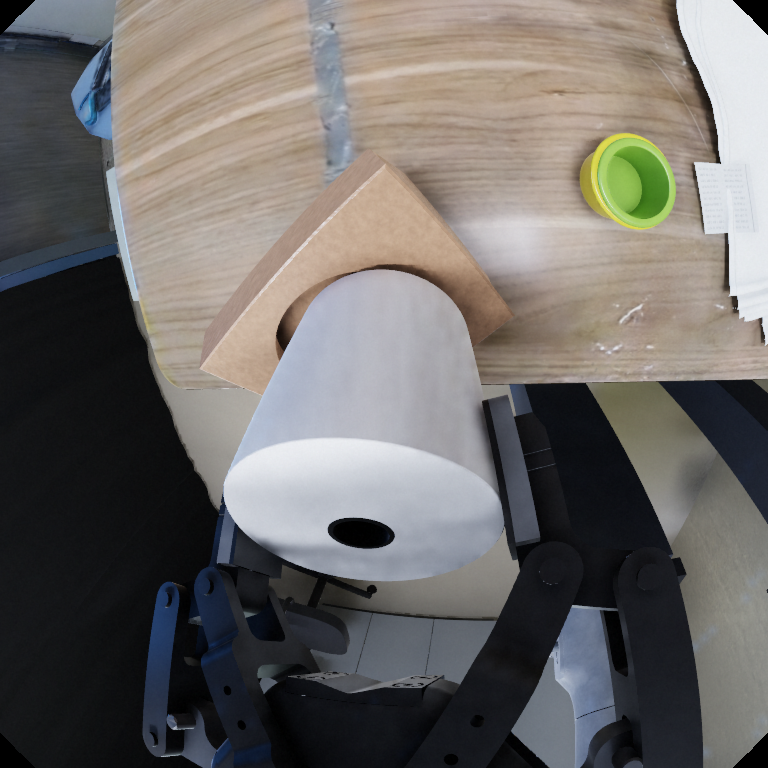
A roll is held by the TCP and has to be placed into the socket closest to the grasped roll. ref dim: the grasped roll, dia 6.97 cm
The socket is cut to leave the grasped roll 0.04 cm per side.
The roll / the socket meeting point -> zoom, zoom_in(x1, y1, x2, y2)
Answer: zoom_in(160, 190, 630, 660)
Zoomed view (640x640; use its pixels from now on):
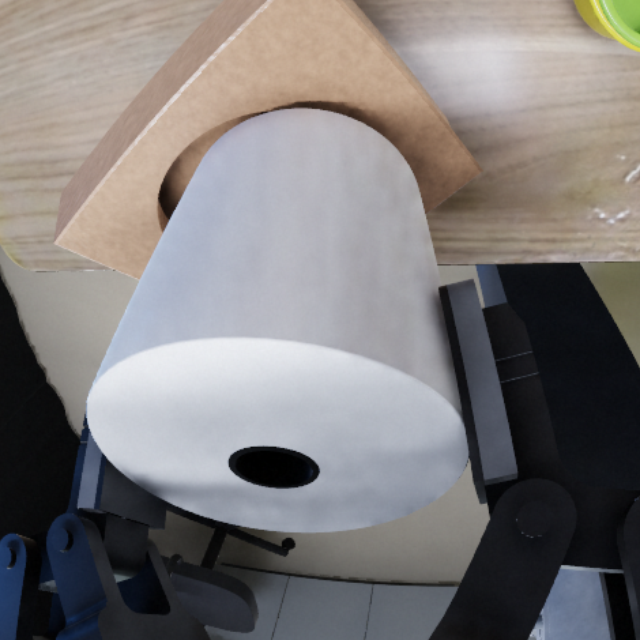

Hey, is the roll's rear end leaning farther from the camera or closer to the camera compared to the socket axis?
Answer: Closer

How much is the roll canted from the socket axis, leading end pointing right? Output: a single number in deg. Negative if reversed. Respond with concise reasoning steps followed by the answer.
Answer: Leading end at (304, 218)
50 mm back along its center line: (288, 343)
If it were straight, that would be at (356, 362)
The difference has a component of 57.5 px left
At about 4.38 px/mm, that's 57.5 / 4.38 = 13.1 mm
Its rear end leans asin(13.1 / 50) = 15° that way, so its leading end points right
So: 15

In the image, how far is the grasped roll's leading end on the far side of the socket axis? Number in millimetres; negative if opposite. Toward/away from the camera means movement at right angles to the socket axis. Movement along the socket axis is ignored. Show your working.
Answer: Leading end at (304, 218), socket at (267, 204)
Gap along the axis ≈ 13.5 mm
Pushed straight in, it lands at (294, 189)
Its miss has a component of 6.6 px closer to the camera
Scale that way ≈ 2.28 px/mm
Offset = 6.6 / 2.28 = 2.9 mm
So: -2.9

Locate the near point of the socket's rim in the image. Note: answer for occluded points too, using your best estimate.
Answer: (236, 117)

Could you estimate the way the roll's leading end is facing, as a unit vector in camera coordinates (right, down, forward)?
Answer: [0.07, -0.62, 0.78]

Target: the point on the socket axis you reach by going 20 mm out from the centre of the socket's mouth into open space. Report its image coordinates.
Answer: (280, 249)

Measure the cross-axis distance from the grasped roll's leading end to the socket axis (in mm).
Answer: 10.0 mm
